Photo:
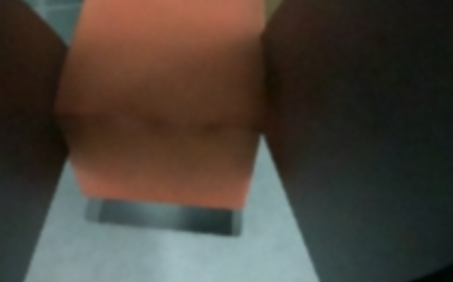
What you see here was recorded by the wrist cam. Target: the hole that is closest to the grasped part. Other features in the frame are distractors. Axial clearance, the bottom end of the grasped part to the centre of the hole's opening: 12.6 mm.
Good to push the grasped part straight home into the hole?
No. Swing the grasped part's back end 3° to the right and 3° away from the viewer, pivoting on its bottom. Then push it straight in.

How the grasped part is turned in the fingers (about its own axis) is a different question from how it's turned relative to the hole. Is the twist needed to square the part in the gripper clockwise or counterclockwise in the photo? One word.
counterclockwise
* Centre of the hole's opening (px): (171, 160)
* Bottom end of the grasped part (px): (172, 134)
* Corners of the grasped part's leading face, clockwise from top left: (111, 69), (248, 80), (245, 211), (80, 197)
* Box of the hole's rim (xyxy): [82, 95, 244, 238]
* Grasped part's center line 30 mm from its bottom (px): (168, 55)
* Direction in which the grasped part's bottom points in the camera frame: [-0.03, 0.60, 0.80]
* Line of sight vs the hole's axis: 30°
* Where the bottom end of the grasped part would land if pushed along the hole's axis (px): (170, 160)
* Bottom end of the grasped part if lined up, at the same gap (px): (173, 133)
